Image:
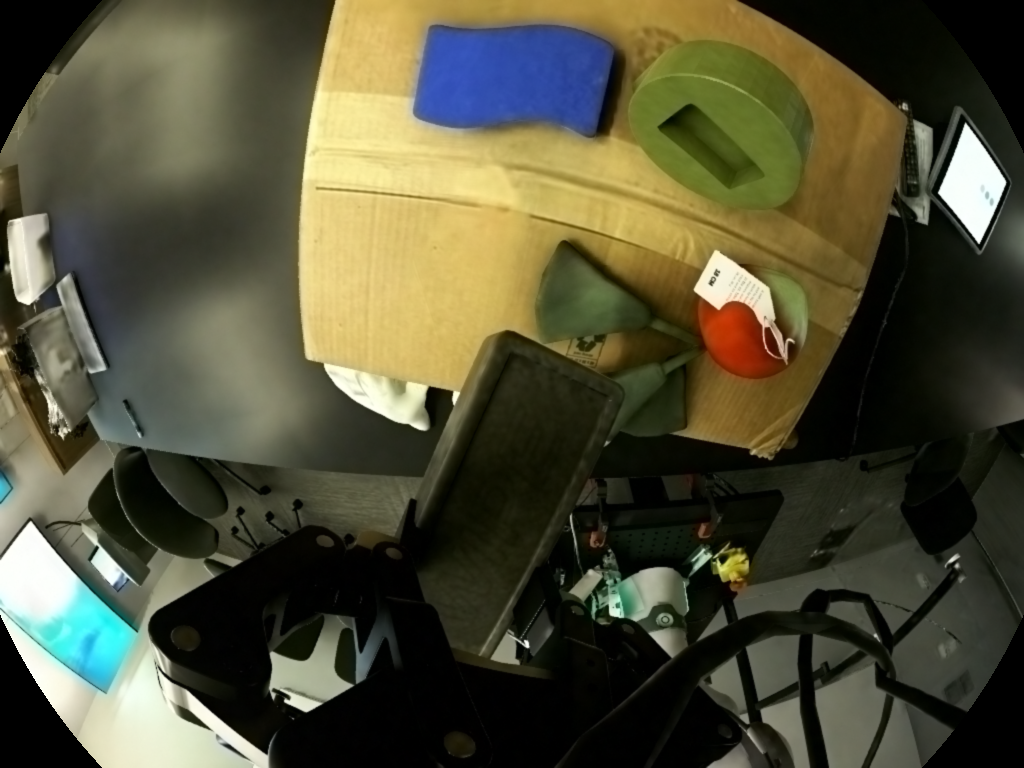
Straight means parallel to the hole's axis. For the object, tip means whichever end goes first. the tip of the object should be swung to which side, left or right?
right
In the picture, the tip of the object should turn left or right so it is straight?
right
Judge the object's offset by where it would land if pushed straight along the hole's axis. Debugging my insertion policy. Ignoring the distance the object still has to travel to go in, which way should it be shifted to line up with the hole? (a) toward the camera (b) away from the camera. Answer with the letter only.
b
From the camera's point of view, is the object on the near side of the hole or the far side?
The near side.
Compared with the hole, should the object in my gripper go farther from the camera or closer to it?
It should go farther from the camera.
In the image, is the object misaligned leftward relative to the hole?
Yes
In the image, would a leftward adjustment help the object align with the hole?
No
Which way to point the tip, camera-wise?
Toward the camera.
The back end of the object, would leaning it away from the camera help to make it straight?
Yes
